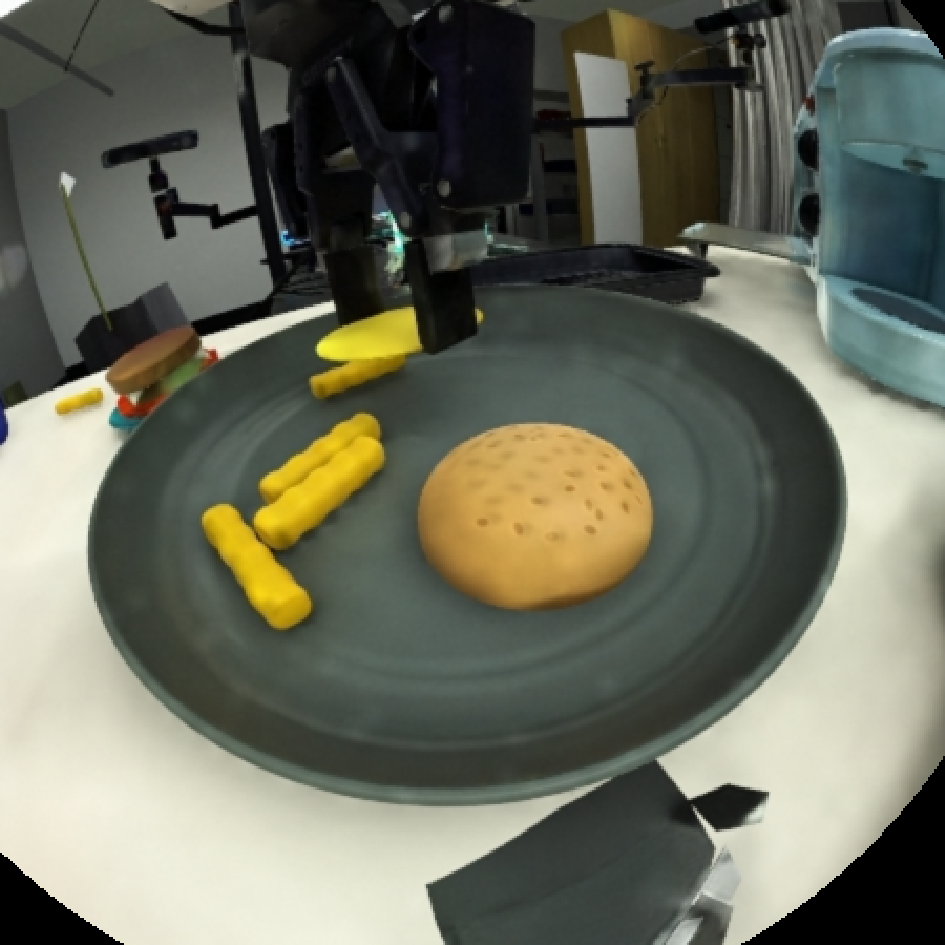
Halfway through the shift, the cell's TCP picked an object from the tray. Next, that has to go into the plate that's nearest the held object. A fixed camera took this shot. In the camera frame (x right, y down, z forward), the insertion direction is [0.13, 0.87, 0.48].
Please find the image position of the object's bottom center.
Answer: [403, 330]
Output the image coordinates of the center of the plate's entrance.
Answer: [449, 370]
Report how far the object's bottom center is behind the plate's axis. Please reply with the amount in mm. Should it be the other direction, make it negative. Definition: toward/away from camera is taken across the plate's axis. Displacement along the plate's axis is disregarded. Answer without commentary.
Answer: 27
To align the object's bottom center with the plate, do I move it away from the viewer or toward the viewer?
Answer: toward
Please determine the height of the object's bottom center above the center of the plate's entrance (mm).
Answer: 8 mm
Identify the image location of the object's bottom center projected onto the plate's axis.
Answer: [446, 349]
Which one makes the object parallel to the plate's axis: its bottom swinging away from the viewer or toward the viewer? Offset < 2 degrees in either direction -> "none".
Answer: none
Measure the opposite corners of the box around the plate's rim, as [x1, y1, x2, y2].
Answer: [96, 285, 838, 786]
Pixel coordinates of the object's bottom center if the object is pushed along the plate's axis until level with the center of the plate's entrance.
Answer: [406, 349]
